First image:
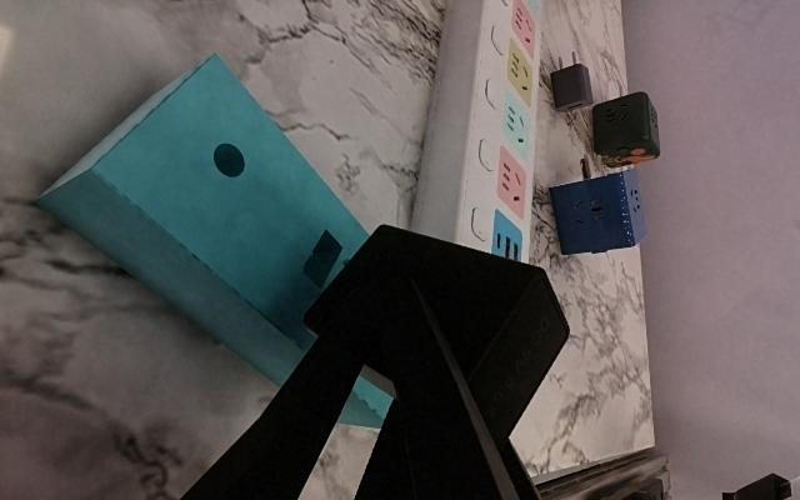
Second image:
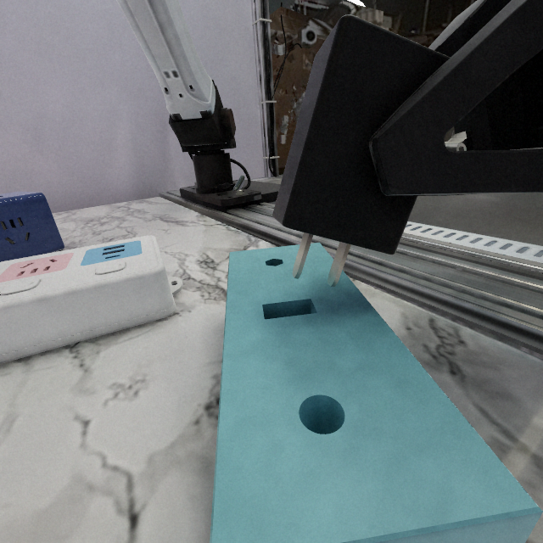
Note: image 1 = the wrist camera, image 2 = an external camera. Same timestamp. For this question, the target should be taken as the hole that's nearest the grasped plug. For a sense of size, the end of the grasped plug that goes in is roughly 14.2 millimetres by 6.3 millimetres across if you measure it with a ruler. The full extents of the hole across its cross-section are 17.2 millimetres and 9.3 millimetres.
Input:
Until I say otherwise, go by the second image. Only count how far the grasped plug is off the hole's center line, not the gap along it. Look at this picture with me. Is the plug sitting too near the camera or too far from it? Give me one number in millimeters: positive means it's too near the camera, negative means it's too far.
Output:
-3.1 mm

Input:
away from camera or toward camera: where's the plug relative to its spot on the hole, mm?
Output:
away from camera, 3.1 mm

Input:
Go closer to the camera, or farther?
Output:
Closer.

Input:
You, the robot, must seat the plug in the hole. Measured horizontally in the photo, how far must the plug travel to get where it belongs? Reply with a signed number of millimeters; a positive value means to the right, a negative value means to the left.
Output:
-8.4 mm

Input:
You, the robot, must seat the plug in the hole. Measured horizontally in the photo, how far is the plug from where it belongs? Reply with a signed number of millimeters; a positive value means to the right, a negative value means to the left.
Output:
+8.4 mm

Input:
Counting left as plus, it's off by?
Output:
-8.4 mm

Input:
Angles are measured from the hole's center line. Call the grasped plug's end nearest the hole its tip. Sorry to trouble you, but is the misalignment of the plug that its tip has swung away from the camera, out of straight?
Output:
No

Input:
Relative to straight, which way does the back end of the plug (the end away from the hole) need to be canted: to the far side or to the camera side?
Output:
Camera side

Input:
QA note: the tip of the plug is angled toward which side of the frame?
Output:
Left

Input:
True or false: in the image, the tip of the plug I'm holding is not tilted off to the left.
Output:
False

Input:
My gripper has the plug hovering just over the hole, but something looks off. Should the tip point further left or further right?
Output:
Further right.
